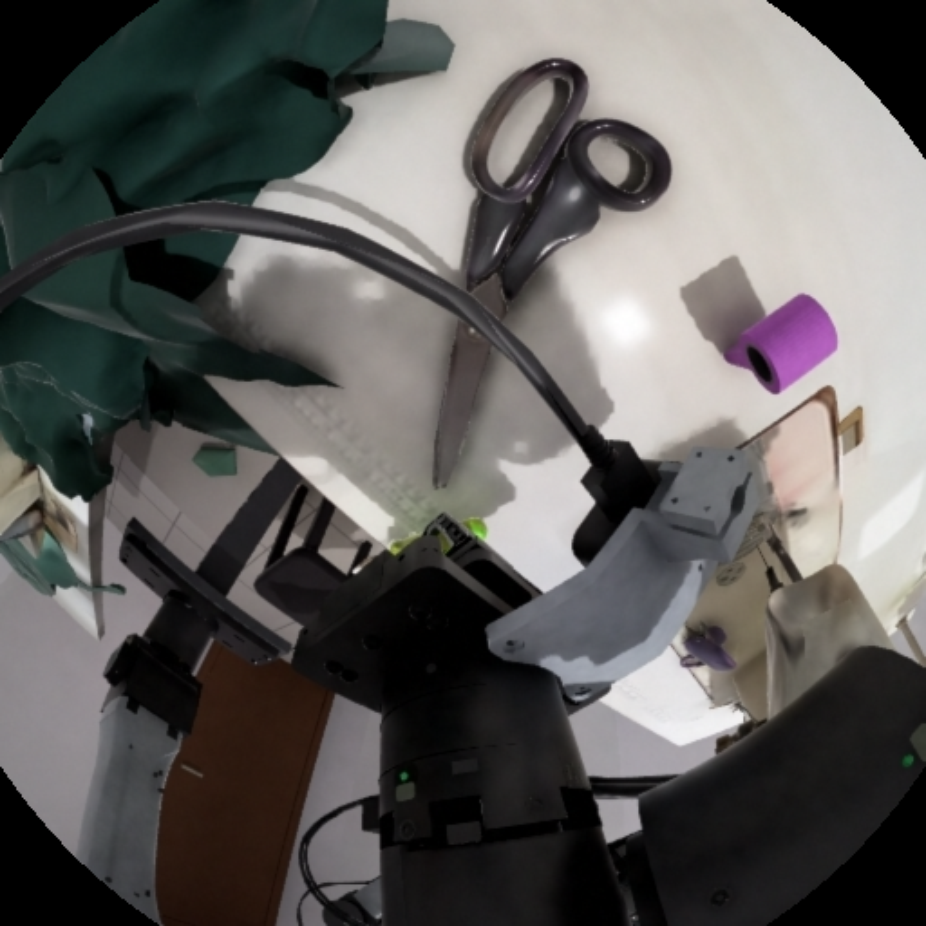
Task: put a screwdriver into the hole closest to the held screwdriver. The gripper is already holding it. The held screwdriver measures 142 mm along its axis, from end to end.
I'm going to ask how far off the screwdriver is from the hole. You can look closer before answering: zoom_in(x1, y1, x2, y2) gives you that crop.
zoom_in(300, 220, 850, 770)
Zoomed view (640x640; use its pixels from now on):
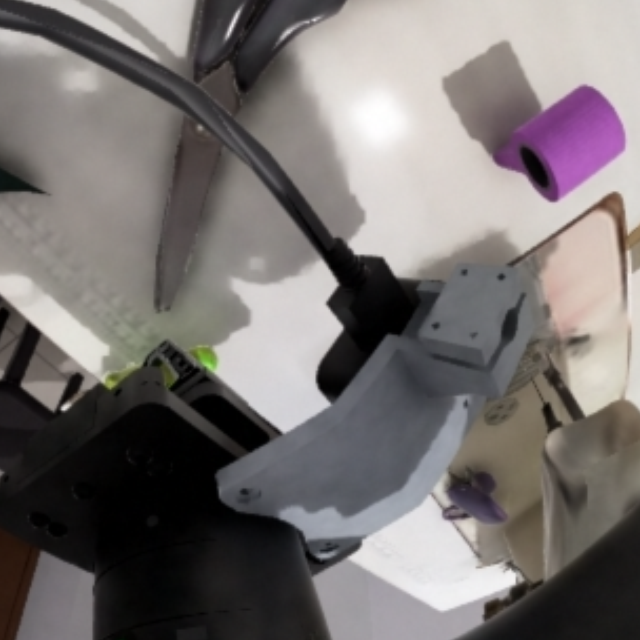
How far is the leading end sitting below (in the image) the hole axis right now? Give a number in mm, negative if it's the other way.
-2.5
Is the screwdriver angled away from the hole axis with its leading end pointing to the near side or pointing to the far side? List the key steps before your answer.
Leading end at (212, 357)
50 mm back along its center line: (138, 380)
If it were straight, that would be at (127, 403)
The difference has a component of 16.8 px to the far side
At about 1.3 px/mm, that's 16.8 / 1.3 = 12.9 mm
Its tail end leans asin(12.9 / 50) = 15° that way, so its leading end points to the near side
Final answer: Near side
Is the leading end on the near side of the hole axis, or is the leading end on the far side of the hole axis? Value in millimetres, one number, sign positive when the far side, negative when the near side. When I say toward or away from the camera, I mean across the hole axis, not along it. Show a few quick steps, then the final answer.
Leading end at (212, 357), hole at (534, 167)
Gap along the axis ≈ 141.4 mm
Pushed straight in, it lands at (527, 163)
Its miss has a component of 4.2 px to the far side
Scale that way ≈ 0.94 px/mm
Offset = 4.2 / 0.94 = 4.5 mm
Final answer: 4.5
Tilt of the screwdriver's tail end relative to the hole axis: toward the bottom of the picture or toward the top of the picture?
Up
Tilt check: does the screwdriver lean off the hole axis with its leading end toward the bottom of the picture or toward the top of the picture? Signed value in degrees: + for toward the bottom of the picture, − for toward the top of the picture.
9
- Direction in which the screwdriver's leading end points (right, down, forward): [0.68, -0.34, -0.65]
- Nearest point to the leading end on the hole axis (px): (210, 365)
